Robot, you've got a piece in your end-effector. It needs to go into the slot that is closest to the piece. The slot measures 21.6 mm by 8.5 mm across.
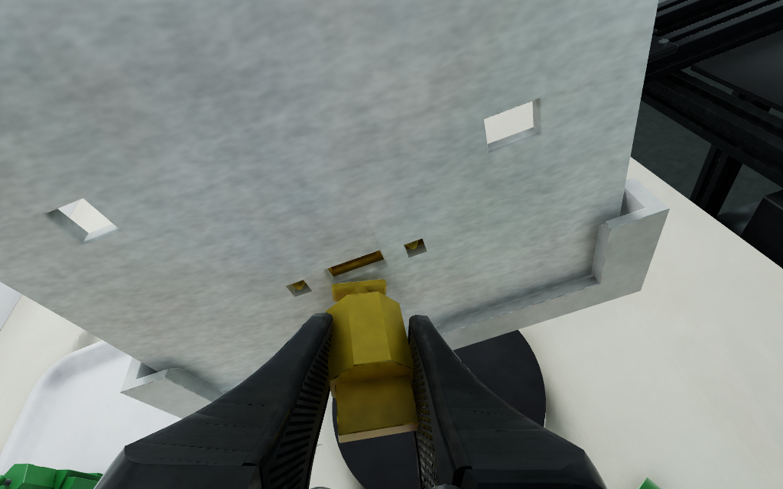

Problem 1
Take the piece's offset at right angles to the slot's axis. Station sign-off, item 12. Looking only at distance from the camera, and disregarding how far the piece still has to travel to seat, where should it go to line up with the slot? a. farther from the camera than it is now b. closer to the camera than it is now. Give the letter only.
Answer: b

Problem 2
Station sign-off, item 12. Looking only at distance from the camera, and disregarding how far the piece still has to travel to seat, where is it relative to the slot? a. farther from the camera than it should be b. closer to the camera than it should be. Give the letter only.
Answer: a

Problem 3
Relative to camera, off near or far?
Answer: Far

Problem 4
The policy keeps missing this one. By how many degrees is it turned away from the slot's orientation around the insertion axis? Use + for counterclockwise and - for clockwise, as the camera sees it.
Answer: -20.3°
